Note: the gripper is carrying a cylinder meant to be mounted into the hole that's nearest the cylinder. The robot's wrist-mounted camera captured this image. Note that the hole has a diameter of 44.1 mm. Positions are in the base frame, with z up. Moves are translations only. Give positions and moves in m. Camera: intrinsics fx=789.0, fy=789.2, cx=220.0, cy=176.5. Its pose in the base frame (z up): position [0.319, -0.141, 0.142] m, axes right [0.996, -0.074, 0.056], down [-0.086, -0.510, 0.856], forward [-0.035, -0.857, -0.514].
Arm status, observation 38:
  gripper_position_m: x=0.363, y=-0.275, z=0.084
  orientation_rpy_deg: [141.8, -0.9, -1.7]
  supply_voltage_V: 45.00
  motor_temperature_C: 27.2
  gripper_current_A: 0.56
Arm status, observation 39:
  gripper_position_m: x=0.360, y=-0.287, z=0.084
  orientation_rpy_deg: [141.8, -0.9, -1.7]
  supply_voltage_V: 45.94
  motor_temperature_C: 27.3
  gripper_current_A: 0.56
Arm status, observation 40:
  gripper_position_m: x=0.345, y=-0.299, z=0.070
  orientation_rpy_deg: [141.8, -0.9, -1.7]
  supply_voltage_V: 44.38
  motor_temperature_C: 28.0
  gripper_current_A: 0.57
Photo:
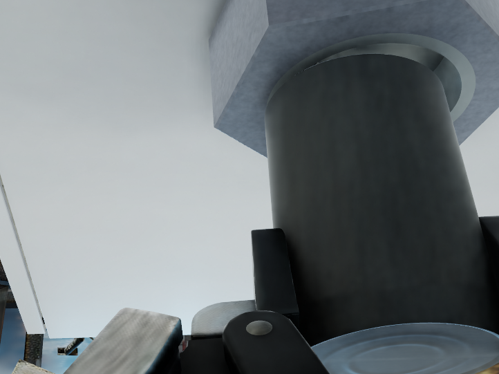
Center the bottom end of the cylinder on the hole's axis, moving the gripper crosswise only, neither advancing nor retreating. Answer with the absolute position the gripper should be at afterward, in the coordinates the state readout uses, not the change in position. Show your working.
Now at x=0.345, y=-0.299, z=0.070
Move by x=0.005, y=-0.004, z=0.000
x: 0.345 + 0.005 = 0.350
y: -0.299 - 0.004 = -0.303
z: 0.070 + 0.000 = 0.070
Final answer: x=0.350, y=-0.303, z=0.070
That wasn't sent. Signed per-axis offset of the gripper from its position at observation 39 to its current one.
x=-0.015, y=-0.012, z=-0.014
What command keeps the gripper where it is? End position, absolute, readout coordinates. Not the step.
x=0.345, y=-0.299, z=0.070
